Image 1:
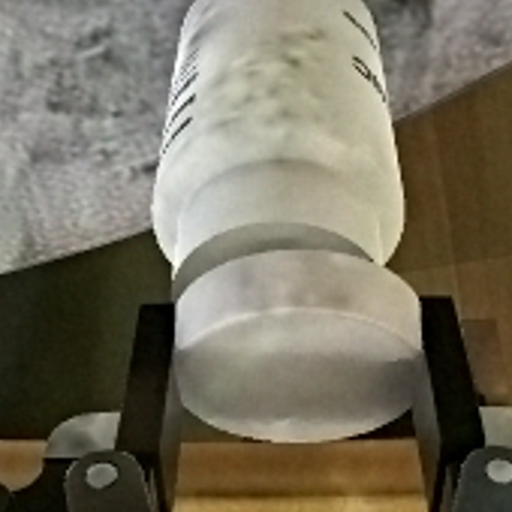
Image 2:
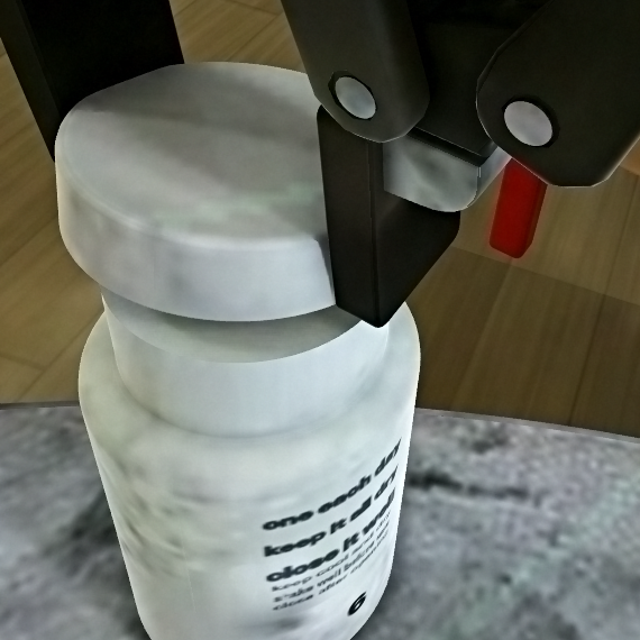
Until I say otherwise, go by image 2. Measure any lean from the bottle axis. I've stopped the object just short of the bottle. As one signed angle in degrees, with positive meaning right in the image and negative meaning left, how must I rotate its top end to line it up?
-6°
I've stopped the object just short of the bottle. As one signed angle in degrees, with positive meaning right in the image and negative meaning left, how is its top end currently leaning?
6°
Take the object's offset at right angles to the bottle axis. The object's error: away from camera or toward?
Away from the camera.
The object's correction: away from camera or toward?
Toward the camera.
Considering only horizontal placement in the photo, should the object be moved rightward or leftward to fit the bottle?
It should be moved rightward.
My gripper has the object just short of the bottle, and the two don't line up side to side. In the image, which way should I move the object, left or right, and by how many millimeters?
Right, 0.9 mm
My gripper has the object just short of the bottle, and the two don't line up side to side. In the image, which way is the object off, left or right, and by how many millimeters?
Left, 0.9 mm
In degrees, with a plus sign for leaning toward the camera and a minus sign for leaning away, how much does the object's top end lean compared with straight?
-5°
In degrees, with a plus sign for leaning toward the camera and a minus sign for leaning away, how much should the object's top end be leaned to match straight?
+5°
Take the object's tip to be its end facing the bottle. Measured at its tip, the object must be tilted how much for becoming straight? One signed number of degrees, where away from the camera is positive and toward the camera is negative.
+5°
